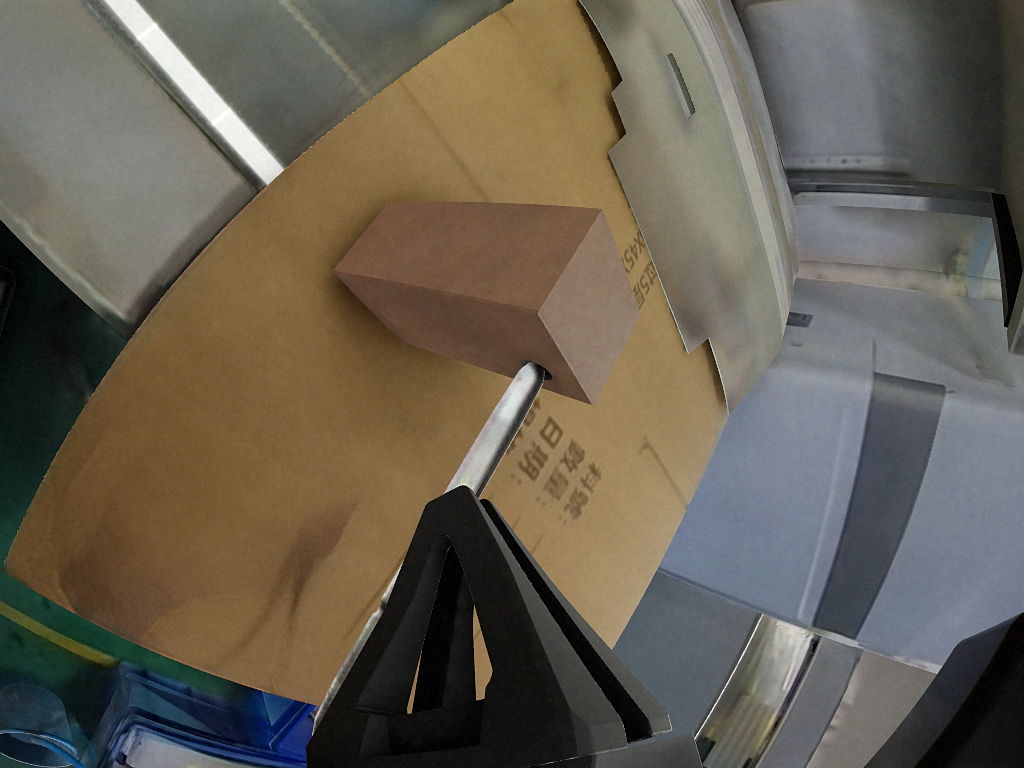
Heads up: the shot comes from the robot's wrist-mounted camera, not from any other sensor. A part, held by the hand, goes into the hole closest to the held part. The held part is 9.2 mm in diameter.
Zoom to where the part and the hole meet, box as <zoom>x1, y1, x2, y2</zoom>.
<zoom>460, 330, 600, 470</zoom>
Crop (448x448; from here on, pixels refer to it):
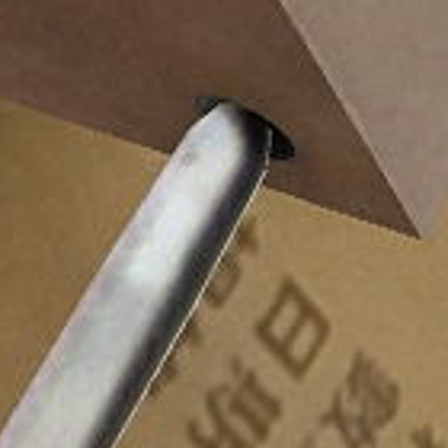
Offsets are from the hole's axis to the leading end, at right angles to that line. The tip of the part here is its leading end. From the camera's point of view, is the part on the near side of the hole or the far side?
The near side.
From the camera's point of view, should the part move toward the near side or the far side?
Toward the far side.
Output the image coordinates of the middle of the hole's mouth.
(247,129)
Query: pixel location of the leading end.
(247,117)
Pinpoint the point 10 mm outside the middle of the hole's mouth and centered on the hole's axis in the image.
(198,211)
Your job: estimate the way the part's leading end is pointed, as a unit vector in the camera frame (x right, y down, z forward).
[0.49, -0.82, 0.30]
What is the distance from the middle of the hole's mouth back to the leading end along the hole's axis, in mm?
1.5 mm
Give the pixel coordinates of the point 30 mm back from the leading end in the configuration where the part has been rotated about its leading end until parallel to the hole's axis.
(88,385)
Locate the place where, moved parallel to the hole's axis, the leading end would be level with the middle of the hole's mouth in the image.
(254,104)
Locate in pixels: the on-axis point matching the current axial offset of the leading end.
(239,141)
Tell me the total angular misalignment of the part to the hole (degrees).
1.5°
